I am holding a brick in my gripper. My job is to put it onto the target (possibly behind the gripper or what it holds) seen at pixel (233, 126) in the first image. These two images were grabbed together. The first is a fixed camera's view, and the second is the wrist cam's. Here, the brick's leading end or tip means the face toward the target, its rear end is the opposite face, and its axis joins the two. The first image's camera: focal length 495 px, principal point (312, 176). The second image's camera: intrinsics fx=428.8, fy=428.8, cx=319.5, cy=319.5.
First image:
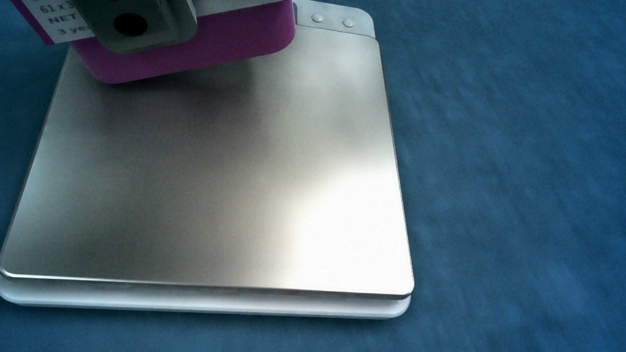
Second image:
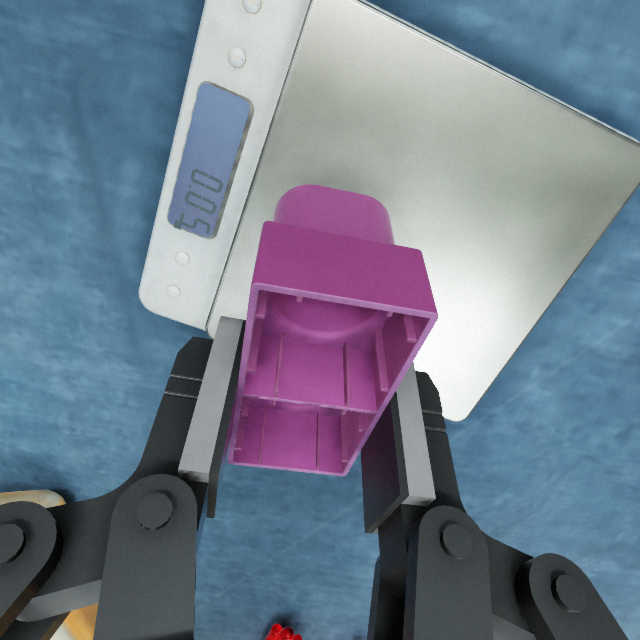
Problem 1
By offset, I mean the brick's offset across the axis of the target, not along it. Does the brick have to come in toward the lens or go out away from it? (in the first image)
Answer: in
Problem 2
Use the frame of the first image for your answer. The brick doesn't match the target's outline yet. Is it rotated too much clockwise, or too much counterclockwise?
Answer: It's rotated too much counterclockwise.
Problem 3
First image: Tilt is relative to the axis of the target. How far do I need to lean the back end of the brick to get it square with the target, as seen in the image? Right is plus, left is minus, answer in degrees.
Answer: 16°
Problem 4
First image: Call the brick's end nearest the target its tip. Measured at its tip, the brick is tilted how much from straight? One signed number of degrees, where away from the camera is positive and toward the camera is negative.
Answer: +6°
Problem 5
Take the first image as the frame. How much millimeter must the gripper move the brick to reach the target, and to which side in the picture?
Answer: 14 mm to the right
